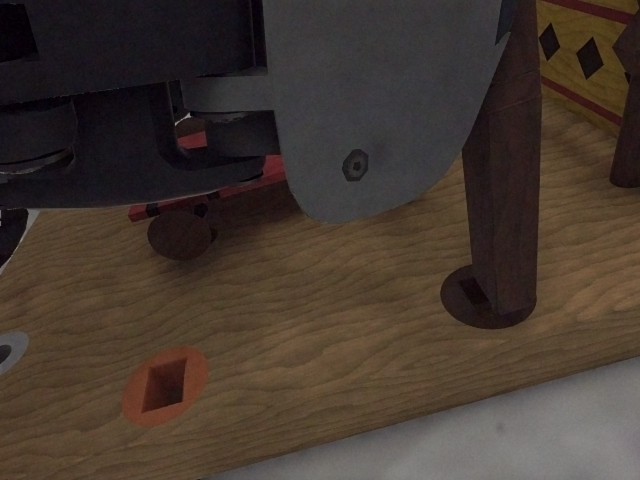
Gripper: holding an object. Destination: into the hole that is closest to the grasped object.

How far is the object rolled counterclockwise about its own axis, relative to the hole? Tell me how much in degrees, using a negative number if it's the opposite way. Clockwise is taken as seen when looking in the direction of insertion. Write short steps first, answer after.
Across its bottom, its midline runs from (487, 300) to (519, 290)
Matched to the hole, that would run from (487, 300) to (519, 290)
So it's rolled about 0°
Answer: 0

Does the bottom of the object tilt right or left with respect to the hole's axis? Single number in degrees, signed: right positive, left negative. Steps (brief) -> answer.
Bottom at (503, 295)
50 mm back along its center line: (498, 142)
If it were straight, that would be at (512, 138)
The difference has a component of 14.0 px left
At about 4.97 px/mm, that's 14.0 / 4.97 = 2.8 mm
Its top leans asin(2.8 / 50) = 3° that way, so its bottom points right
Answer: 3

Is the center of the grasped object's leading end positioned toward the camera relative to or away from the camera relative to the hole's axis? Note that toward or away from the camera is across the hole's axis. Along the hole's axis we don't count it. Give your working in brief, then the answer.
Bottom at (503, 295), hole at (486, 293)
Gap along the axis ≈ 6.8 mm
Pushed straight in, it lands at (502, 311)
Its miss has a component of 16.1 px toward the camera
Scale that way ≈ 2.46 px/mm
Offset = 16.1 / 2.46 = 6.5 mm
Answer: Toward

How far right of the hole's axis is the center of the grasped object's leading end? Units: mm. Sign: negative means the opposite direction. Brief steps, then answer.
Bottom at (503, 295), hole at (486, 293)
Gap along the axis ≈ 6.8 mm
Pushed straight in, it lands at (502, 311)
Its miss has a component of 16.5 px right
Scale that way ≈ 3.55 px/mm
Offset = 16.5 / 3.55 = 4.6 mm
Answer: 4.6

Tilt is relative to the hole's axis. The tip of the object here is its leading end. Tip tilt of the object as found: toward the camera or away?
As found, the tip is tilted 2° away from the camera.
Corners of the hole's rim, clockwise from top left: (458, 281), (493, 272), (518, 306), (479, 317)
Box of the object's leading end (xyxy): [477, 274, 532, 317]
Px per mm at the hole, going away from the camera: 2.4
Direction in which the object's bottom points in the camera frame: [0.28, 0.74, 0.61]
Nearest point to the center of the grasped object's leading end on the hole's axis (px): (487, 278)
